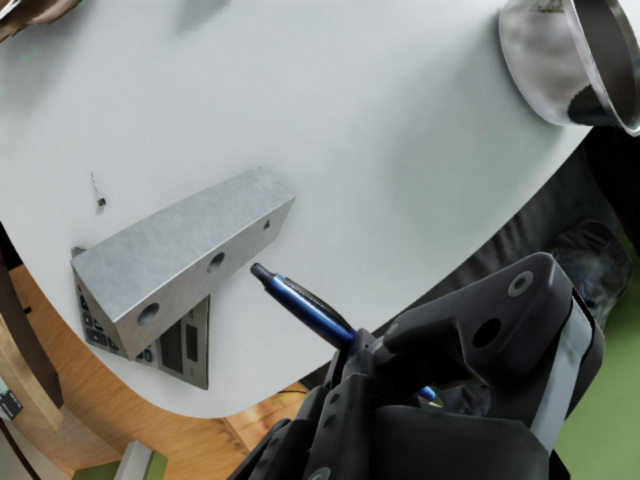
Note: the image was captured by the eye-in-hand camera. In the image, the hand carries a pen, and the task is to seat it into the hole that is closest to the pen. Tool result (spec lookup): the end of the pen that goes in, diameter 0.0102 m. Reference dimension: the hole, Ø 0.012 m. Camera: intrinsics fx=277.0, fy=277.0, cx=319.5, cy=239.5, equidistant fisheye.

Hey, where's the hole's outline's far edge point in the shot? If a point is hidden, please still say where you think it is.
[219, 265]
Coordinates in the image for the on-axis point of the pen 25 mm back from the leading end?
[294, 299]
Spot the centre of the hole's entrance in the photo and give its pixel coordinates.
[215, 262]
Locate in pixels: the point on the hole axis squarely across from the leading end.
[237, 280]
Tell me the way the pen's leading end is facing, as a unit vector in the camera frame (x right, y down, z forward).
[-0.76, -0.64, -0.11]
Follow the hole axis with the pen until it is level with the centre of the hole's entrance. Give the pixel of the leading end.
[230, 248]
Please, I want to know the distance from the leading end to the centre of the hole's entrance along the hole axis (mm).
13.2
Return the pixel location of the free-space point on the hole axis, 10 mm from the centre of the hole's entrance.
[231, 276]
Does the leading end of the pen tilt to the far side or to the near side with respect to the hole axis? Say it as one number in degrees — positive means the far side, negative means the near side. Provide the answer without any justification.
-13.2
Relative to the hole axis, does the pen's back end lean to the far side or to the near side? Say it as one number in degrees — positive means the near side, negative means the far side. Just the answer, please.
-13.2
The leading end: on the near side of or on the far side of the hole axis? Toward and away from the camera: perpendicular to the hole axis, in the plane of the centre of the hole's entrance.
Far side
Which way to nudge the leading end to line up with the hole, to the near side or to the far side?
Near side
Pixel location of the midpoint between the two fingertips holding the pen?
[362, 352]
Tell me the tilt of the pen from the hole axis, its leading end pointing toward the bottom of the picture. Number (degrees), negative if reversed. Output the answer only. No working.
-0.5
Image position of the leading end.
[252, 265]
